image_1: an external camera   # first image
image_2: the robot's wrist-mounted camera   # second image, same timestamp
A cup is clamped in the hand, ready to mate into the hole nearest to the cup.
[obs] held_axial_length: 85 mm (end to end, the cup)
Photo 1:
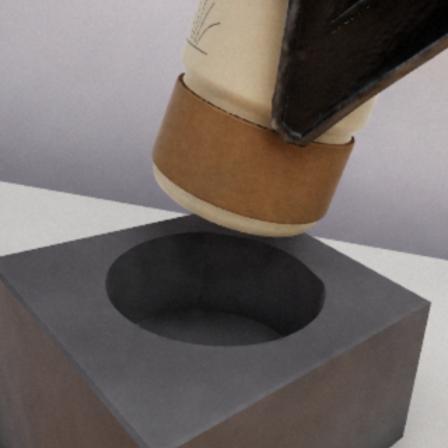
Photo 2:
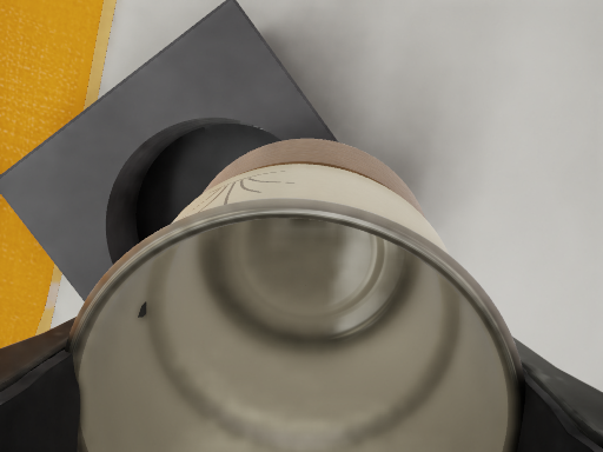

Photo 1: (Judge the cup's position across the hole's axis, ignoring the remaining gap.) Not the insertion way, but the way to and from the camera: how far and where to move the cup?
31 mm closer to the camera
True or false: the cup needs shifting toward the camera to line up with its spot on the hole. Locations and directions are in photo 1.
True
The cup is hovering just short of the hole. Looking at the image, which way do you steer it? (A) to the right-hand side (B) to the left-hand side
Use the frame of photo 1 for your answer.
B
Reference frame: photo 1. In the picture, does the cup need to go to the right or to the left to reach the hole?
It needs to go to the left.
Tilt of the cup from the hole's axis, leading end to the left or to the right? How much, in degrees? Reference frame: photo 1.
12° left
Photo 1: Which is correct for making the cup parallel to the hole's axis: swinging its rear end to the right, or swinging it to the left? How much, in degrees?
12° left
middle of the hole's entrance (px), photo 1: [219, 279]
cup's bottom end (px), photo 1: [234, 197]
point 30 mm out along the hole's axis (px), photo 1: [231, 194]
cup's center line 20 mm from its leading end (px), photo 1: [252, 149]
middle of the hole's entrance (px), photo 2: [215, 229]
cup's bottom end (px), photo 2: [308, 249]
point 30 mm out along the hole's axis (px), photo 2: [196, 241]
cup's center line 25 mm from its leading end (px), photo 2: [304, 283]
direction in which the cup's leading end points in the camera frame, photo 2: [0.05, -0.32, 0.95]
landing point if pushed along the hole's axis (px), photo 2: [309, 241]
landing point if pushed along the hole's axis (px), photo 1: [228, 238]
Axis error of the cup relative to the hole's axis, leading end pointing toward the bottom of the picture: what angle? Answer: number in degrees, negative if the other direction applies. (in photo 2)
-12
